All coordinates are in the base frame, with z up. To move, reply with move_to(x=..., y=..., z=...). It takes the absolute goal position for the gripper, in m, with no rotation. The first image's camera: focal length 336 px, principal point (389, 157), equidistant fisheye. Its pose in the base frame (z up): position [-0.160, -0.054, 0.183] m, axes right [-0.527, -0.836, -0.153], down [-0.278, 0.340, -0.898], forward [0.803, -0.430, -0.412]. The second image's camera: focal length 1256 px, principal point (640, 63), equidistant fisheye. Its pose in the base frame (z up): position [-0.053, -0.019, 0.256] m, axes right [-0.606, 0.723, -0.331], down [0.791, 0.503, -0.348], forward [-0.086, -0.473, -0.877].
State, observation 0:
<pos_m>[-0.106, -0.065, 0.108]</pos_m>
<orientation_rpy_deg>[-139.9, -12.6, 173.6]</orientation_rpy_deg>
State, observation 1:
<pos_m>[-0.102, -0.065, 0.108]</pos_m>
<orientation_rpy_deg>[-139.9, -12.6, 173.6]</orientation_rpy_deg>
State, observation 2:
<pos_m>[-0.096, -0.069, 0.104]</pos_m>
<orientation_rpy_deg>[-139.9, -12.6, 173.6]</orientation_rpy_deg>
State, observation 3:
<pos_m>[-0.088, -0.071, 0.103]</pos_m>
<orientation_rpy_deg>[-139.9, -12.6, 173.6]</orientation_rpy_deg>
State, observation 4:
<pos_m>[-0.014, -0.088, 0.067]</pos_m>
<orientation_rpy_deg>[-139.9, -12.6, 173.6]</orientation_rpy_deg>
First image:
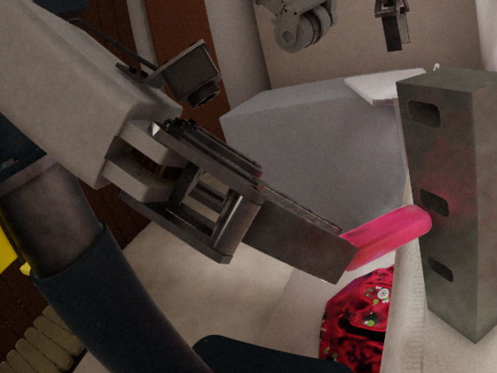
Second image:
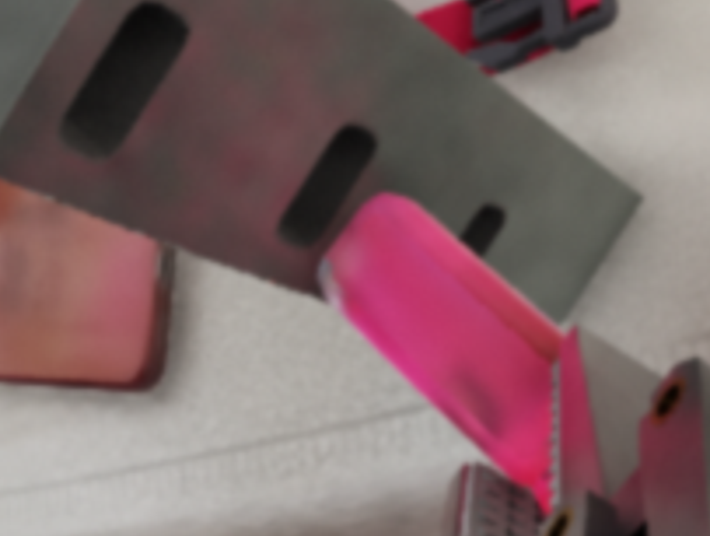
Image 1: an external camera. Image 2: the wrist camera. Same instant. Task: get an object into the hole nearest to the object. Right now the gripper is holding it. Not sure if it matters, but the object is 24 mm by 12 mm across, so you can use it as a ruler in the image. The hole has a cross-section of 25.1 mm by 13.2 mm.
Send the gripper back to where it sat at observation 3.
move_to(x=-0.088, y=-0.071, z=0.103)
